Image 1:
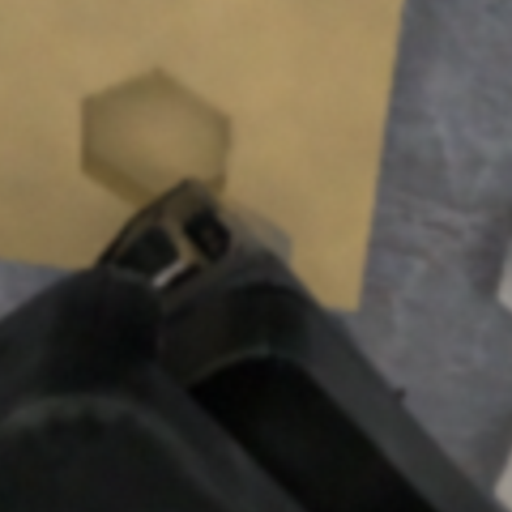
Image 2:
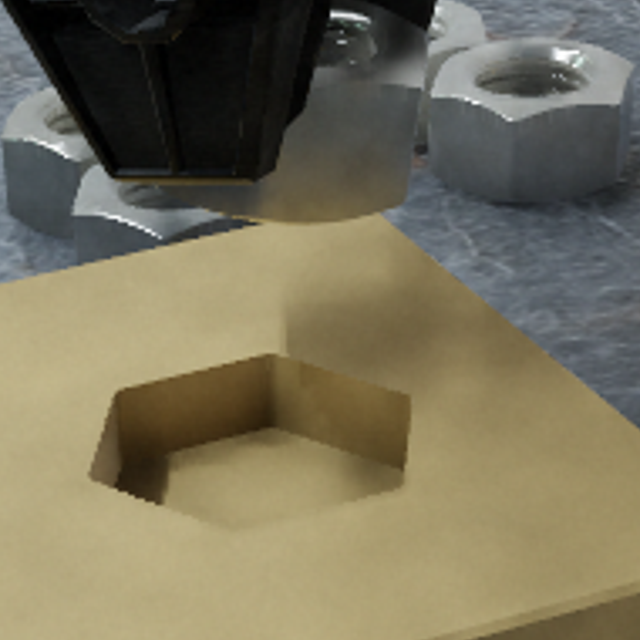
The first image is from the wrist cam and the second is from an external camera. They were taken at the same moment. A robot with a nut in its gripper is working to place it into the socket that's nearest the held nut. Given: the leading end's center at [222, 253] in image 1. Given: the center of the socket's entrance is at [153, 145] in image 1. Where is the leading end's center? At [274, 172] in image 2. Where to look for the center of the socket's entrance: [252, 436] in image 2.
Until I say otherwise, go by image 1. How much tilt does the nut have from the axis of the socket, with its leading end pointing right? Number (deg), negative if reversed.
0
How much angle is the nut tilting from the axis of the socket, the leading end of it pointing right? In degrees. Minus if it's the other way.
0
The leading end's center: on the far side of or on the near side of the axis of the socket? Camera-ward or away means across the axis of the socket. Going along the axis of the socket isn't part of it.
far side
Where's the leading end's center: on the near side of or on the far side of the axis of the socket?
far side
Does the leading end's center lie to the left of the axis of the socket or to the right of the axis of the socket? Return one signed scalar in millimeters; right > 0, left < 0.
18
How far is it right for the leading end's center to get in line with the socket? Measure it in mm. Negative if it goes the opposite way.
-18
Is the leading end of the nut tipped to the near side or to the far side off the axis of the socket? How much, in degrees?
near side, 8°
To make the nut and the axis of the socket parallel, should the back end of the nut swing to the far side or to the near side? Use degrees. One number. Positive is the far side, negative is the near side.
-8
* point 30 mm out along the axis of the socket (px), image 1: [111, 237]
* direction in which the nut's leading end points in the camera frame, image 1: [0.18, -0.53, 0.83]
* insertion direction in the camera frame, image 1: [0.13, -0.42, 0.90]
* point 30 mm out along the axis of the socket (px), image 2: [240, 105]
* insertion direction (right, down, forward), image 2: [0.09, 0.83, 0.56]
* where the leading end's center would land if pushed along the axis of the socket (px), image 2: [279, 337]
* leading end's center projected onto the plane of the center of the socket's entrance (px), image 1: [236, 202]
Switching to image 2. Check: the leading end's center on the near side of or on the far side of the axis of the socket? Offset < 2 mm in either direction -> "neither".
far side
